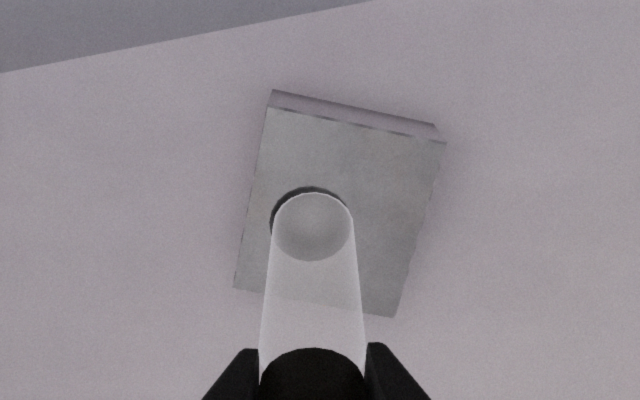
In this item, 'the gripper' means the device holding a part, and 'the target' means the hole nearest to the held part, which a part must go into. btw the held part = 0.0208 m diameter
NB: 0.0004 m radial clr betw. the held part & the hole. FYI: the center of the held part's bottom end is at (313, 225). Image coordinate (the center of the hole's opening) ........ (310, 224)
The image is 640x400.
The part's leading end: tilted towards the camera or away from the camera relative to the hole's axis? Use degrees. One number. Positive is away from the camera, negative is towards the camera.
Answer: -8

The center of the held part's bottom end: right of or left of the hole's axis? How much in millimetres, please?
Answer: Right, 0.8 mm

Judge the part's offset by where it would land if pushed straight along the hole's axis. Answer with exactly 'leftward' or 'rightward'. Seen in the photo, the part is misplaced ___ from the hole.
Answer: rightward

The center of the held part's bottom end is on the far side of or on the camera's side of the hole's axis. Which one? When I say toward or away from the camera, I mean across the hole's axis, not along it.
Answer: Camera's side

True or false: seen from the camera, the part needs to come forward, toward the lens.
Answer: False

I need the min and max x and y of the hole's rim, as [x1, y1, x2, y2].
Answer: [269, 186, 351, 261]

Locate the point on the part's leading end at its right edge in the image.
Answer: (353, 225)

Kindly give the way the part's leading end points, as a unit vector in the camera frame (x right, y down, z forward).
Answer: [-0.01, -0.48, 0.88]

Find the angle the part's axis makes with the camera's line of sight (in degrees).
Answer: 31°

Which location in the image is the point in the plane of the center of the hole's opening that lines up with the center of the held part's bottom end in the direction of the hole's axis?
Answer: (313, 222)

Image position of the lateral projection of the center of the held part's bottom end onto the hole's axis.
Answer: (310, 227)

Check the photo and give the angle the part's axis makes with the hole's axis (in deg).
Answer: 8°
